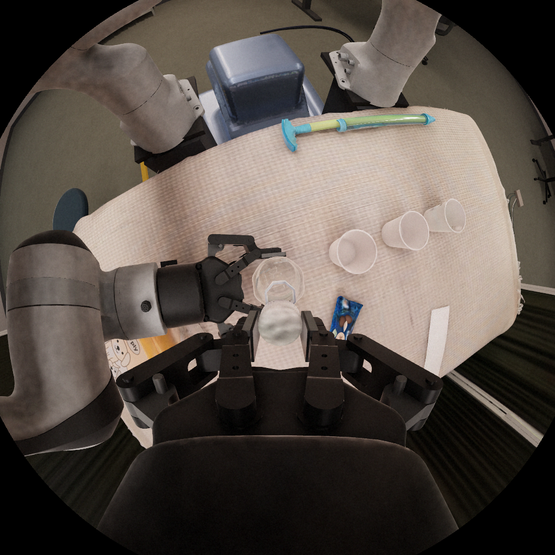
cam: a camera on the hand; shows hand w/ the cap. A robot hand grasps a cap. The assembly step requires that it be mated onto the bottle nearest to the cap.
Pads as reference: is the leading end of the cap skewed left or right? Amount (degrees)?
0 degrees
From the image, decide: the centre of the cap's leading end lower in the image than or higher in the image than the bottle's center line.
lower
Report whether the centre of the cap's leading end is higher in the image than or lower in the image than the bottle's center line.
lower
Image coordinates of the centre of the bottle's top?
[280, 297]
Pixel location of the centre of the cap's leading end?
[280, 318]
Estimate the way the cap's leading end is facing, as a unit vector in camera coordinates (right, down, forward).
[0.02, -0.18, 0.98]
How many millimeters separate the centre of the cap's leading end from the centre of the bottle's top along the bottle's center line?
Can't tell exactly from nearly end-on: probably 0 to 13 mm. A look from the side would settle it.
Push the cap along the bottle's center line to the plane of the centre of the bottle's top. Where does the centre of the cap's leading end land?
[279, 315]
